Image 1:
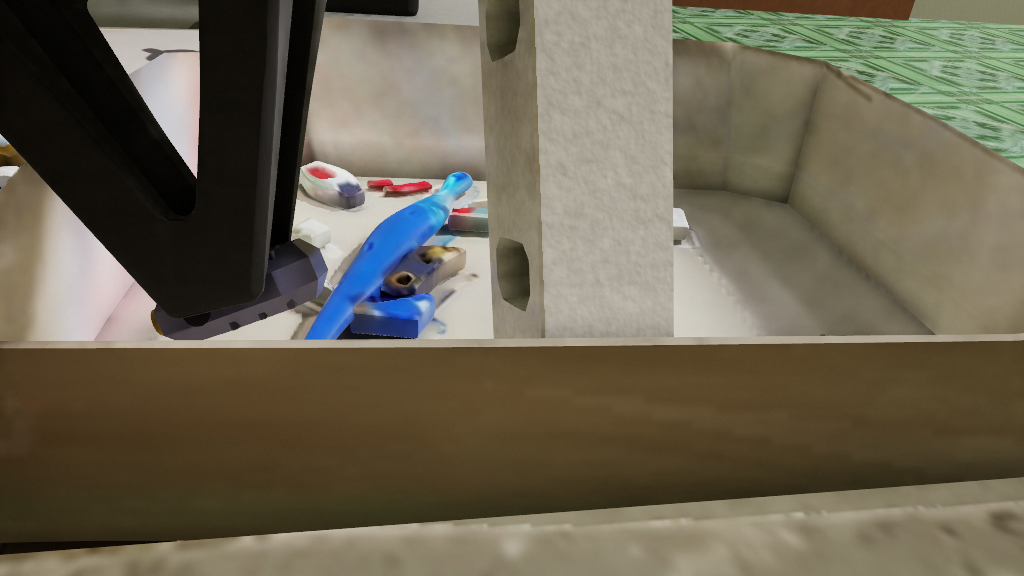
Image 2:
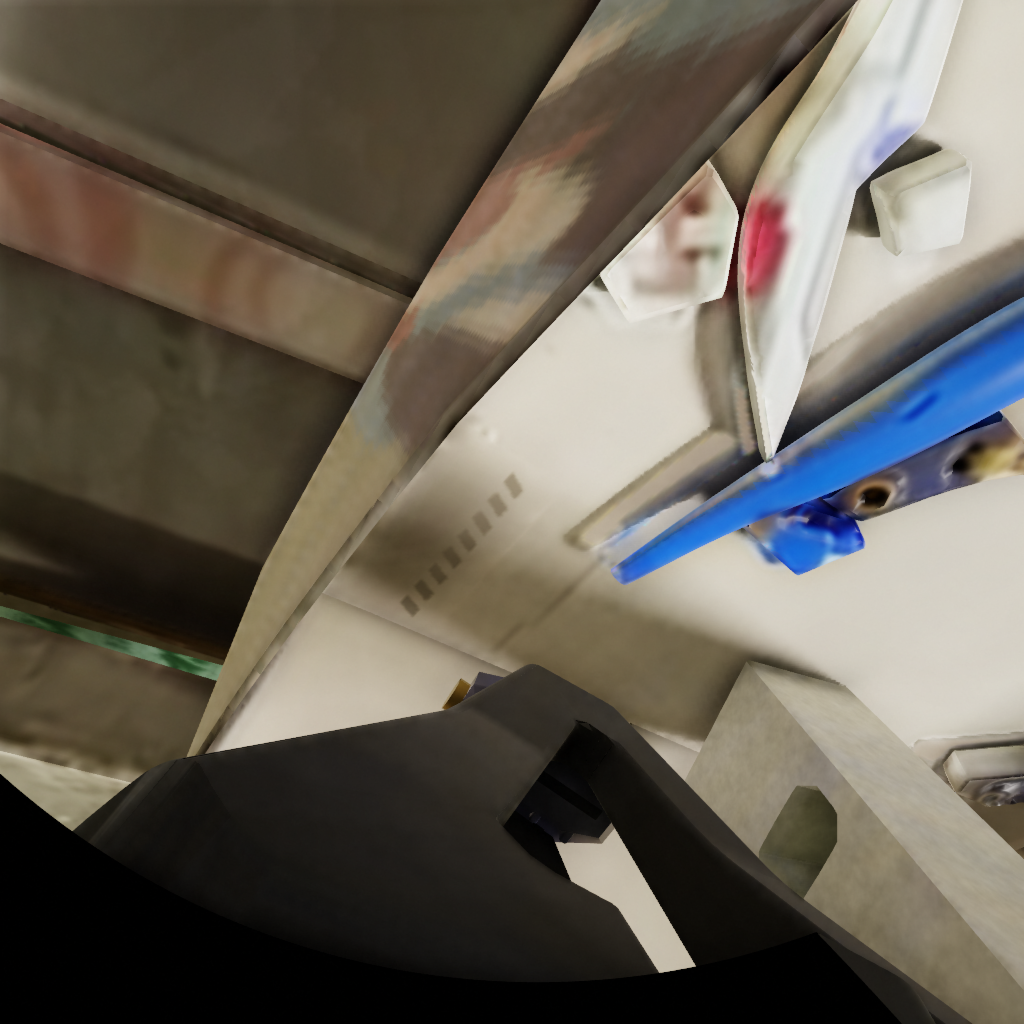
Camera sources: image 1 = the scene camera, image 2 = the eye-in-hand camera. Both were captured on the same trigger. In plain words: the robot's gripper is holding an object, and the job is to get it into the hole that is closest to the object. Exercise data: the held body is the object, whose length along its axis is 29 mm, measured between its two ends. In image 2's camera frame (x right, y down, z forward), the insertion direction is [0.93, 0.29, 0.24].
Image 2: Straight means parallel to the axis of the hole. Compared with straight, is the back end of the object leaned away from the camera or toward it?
Away from the camera

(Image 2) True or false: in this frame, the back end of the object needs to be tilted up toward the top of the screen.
False

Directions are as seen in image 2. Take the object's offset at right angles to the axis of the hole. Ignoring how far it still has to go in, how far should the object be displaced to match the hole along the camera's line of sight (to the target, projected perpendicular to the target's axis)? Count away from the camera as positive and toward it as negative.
+5.1 mm

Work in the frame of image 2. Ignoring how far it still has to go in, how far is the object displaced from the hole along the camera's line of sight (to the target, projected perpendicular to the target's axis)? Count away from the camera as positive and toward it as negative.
-5.1 mm
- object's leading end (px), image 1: (318,263)
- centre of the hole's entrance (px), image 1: (512,272)
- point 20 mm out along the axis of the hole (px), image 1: (399,282)
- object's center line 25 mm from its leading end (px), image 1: (179,315)
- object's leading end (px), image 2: (622,809)
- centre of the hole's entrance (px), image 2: (795,846)
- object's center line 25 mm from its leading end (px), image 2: (473,707)
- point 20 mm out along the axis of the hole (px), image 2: (683,823)
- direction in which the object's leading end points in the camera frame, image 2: [0.83, 0.56, -0.01]
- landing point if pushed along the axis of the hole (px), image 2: (818,850)
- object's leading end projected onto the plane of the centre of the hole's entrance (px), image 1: (505,249)
